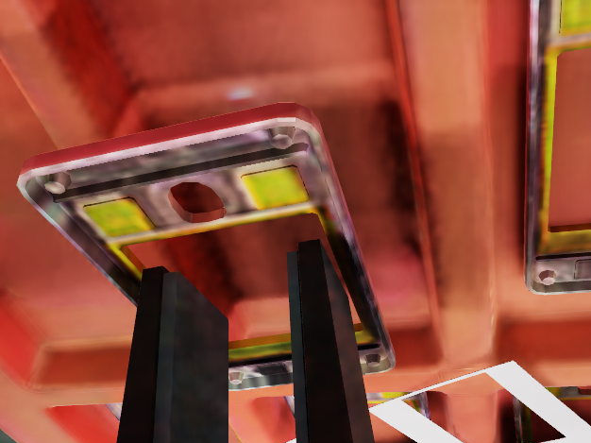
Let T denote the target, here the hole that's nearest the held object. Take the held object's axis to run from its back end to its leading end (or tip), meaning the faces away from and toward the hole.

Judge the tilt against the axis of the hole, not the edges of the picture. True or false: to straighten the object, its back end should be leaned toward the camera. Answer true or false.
true
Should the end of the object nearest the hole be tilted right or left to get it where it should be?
right
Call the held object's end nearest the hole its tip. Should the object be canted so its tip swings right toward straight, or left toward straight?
Right
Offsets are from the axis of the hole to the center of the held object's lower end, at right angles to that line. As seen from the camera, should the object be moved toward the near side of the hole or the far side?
near
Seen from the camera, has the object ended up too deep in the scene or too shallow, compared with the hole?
Too deep
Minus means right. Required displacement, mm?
-3.8 mm
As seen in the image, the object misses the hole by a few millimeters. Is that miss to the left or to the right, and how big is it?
To the left, 3.8 mm
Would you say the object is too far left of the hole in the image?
Yes
